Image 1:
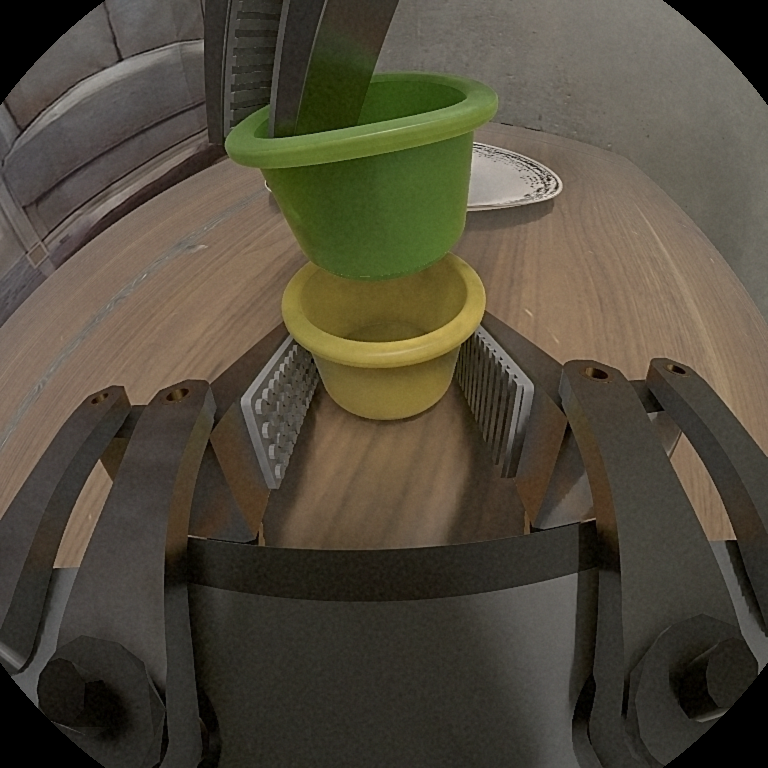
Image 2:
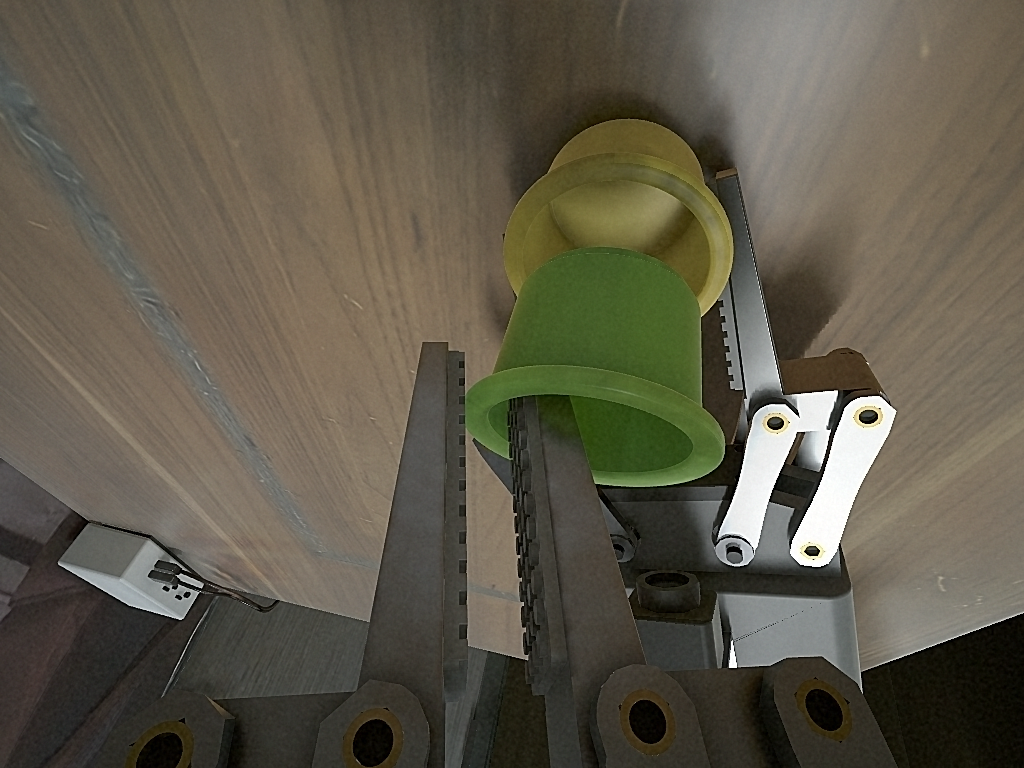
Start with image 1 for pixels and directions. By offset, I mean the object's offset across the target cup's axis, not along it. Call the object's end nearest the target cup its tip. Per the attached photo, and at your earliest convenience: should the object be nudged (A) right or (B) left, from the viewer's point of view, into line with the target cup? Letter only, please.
B
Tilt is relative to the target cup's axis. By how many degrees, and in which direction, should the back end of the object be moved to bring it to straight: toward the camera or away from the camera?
12°, away from the camera
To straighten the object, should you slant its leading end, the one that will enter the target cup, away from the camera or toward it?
toward
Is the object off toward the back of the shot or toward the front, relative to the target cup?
Toward the back
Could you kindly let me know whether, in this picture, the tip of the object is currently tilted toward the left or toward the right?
The tip is tilted toward the right.
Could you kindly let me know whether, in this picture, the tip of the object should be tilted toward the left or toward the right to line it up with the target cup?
The tip should be tilted toward the left.
